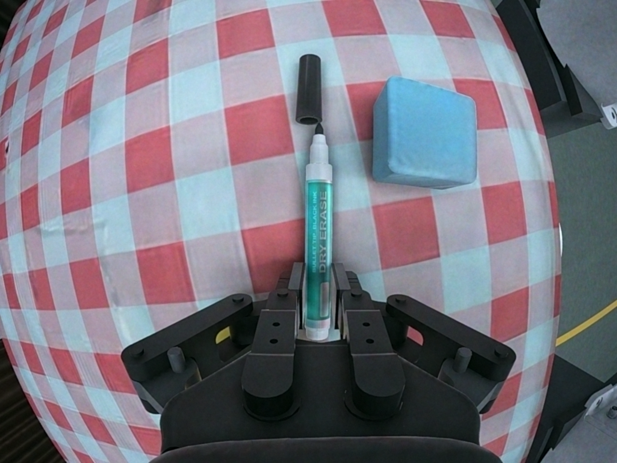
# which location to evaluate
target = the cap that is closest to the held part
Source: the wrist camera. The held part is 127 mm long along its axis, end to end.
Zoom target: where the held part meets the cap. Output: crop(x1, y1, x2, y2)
crop(270, 100, 370, 200)
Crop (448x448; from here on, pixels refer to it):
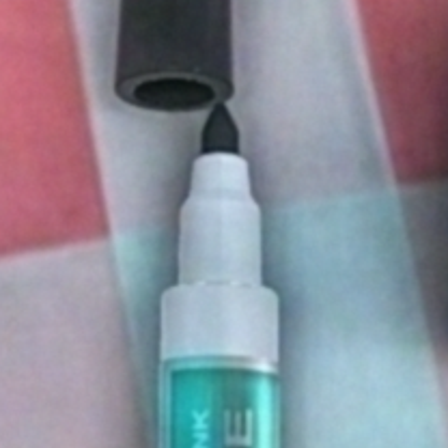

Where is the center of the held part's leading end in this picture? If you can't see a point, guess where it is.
(220, 103)

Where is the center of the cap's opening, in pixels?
(174, 92)

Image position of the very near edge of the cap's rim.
(173, 78)

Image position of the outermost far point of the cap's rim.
(174, 106)

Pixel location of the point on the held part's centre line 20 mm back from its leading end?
(220, 246)

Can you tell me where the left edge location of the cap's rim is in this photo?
(132, 92)

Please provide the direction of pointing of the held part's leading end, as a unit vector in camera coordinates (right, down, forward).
[0.01, -1.00, -0.03]

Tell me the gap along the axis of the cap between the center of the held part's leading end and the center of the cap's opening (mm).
1.4

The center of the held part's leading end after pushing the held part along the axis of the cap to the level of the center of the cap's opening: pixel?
(220, 93)

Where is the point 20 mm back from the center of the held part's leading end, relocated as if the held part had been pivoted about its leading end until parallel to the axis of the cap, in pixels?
(218, 247)

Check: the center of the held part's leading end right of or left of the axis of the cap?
right

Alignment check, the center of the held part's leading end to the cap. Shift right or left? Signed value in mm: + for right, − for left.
-6.1

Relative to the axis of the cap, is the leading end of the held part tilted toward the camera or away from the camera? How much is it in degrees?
1° away

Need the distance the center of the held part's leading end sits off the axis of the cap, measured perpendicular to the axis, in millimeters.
6.1

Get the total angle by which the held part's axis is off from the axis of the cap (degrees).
1
